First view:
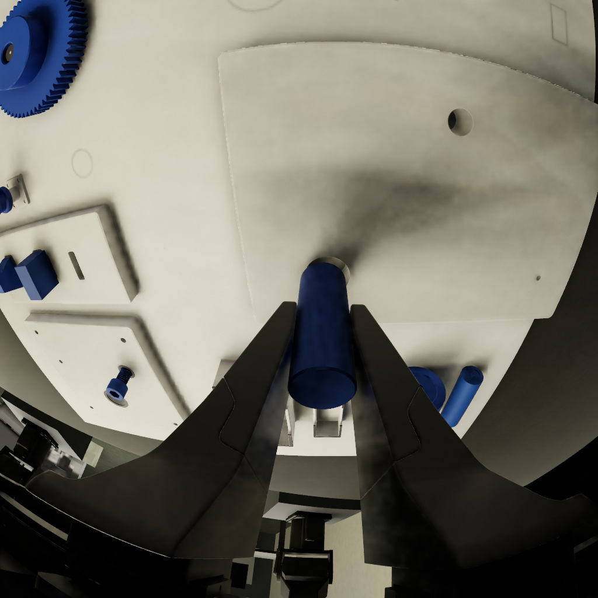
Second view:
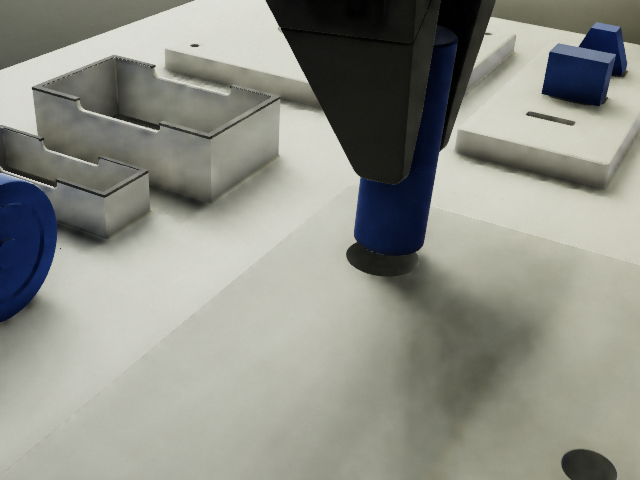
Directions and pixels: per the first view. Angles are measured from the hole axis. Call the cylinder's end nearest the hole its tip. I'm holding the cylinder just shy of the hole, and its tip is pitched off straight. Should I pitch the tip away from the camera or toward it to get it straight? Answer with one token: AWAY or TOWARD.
TOWARD
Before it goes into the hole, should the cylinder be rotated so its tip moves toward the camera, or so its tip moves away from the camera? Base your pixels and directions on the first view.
It should be rotated so its tip moves toward the camera.
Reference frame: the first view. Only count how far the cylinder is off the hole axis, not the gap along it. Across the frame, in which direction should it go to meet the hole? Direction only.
right
